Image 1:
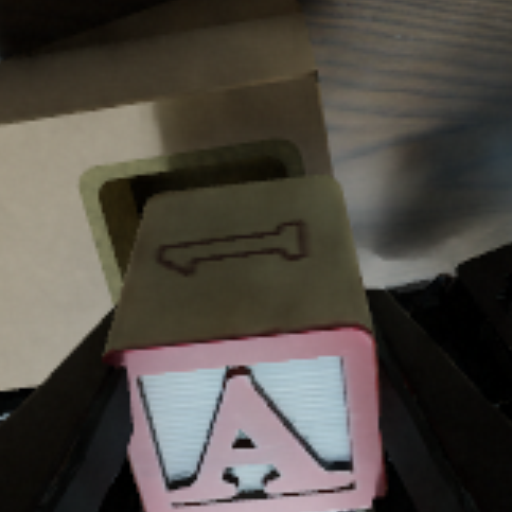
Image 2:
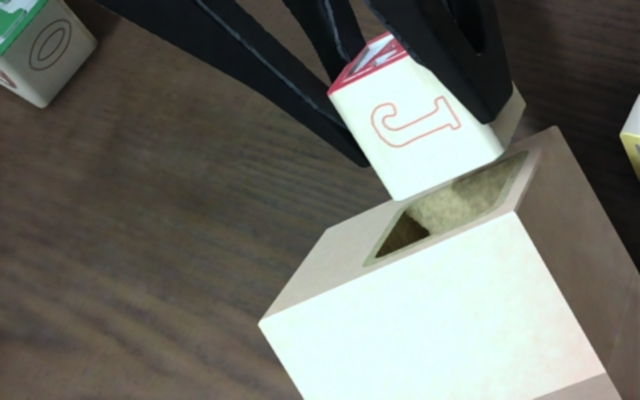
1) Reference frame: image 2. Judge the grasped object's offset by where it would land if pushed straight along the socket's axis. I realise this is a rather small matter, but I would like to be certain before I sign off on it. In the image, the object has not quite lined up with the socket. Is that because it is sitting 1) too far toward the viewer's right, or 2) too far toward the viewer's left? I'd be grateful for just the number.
1
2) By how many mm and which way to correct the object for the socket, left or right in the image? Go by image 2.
9.3 mm left
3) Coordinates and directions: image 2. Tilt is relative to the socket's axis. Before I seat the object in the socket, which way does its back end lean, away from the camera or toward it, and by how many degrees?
Toward the camera, by 4 degrees.
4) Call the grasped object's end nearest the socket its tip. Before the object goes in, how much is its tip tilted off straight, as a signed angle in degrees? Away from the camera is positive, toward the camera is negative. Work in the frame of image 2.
+4°
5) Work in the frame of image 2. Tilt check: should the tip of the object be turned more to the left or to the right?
left
